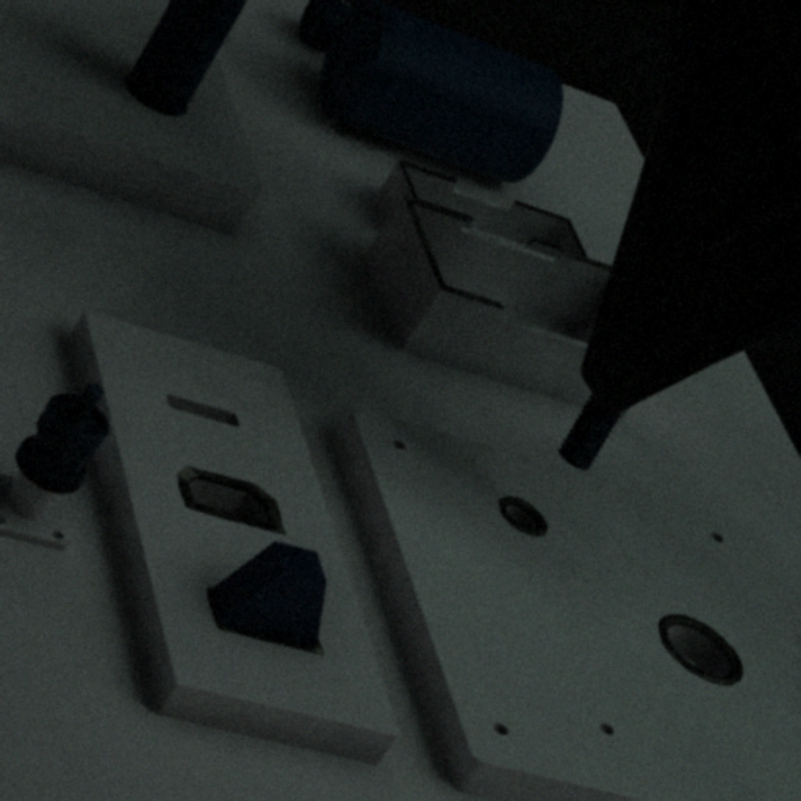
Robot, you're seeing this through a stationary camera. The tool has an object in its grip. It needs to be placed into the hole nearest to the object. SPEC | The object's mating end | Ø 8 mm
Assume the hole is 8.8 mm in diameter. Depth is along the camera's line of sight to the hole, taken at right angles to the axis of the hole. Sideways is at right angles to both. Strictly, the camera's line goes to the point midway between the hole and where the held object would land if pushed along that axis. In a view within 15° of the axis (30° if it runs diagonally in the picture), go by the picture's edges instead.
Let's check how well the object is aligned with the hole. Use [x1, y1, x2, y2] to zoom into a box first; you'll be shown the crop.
[440, 380, 650, 590]
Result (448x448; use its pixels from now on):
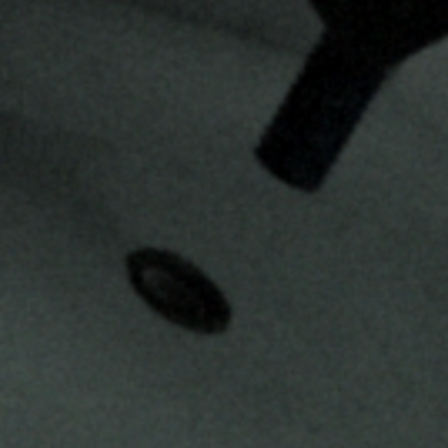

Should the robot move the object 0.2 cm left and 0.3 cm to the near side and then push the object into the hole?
No. That move goes the wrong way. Swing the object's rear end 4° right and 9° to the near side, pivoting on its leading end. Move the object 0.2 cm left and 0.3 cm to the far side. Then guide it straight in.

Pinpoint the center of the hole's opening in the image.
(178, 289)

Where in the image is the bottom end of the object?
(285, 171)

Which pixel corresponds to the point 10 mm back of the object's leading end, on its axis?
(332, 91)

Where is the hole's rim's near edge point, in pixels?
(166, 306)

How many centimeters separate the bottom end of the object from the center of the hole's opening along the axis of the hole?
2.0 cm

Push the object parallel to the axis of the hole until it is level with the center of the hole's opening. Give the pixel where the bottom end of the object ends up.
(187, 311)
